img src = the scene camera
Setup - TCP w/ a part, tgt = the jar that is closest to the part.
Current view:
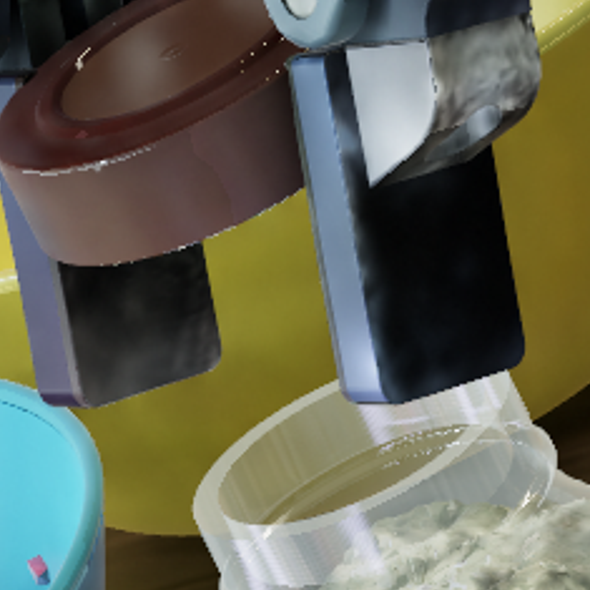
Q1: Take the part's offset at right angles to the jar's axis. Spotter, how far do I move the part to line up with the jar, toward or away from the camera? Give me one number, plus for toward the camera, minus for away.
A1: +2.1 mm
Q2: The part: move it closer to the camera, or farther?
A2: Closer
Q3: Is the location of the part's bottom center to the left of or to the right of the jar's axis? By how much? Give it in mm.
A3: Right, 1.6 mm
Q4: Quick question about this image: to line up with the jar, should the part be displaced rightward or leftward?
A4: It should be displaced leftward.
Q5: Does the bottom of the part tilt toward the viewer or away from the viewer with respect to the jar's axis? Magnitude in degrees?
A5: Away, 1°
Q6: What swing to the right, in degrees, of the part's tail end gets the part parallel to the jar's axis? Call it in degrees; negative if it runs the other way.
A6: 2
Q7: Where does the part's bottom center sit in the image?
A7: [225, 149]
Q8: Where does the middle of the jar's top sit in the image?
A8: [350, 443]
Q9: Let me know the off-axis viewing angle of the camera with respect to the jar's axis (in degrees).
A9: 68°
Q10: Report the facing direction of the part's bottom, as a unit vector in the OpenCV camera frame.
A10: [0.42, 0.81, 0.40]
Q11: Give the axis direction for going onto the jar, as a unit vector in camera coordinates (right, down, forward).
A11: [0.39, 0.84, 0.38]
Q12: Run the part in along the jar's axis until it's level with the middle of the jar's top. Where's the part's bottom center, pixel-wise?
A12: [360, 430]
